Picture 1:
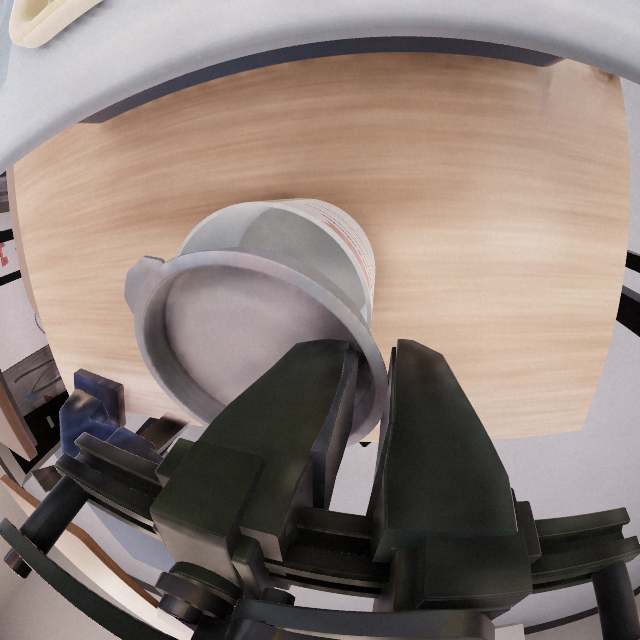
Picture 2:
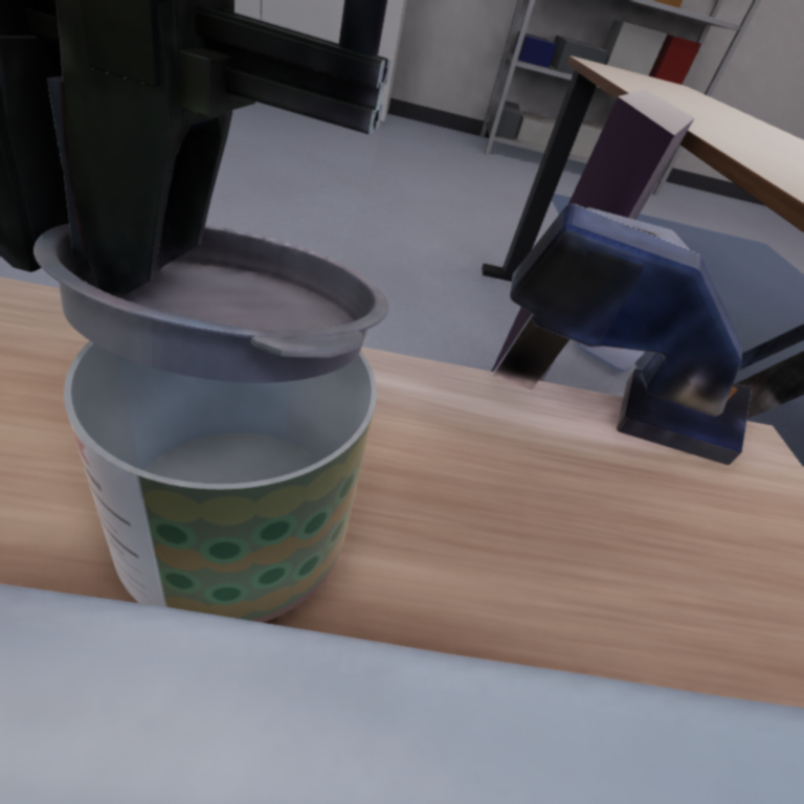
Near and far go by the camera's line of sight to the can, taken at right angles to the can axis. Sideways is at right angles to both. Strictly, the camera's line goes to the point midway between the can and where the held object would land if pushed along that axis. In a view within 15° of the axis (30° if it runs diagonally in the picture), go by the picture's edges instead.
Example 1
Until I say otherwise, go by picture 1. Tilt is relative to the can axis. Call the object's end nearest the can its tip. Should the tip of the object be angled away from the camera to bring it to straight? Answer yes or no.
yes
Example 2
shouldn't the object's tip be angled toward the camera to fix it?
no
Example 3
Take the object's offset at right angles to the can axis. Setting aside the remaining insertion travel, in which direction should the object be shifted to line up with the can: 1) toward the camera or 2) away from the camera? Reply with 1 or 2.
1
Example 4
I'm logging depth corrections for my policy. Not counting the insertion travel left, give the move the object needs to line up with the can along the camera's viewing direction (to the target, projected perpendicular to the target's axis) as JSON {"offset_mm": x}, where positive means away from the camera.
{"offset_mm": -2.5}
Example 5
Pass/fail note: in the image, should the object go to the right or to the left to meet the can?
To the left
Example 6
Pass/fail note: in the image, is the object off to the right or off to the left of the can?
Off to the right
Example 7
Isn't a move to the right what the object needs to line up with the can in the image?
No
